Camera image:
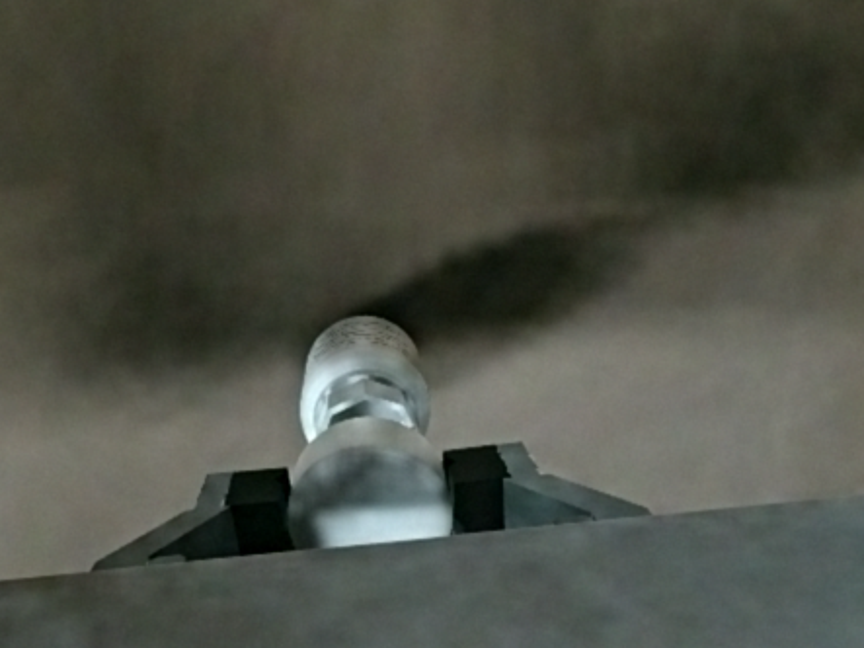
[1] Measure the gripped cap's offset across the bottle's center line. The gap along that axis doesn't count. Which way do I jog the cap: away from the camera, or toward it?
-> away
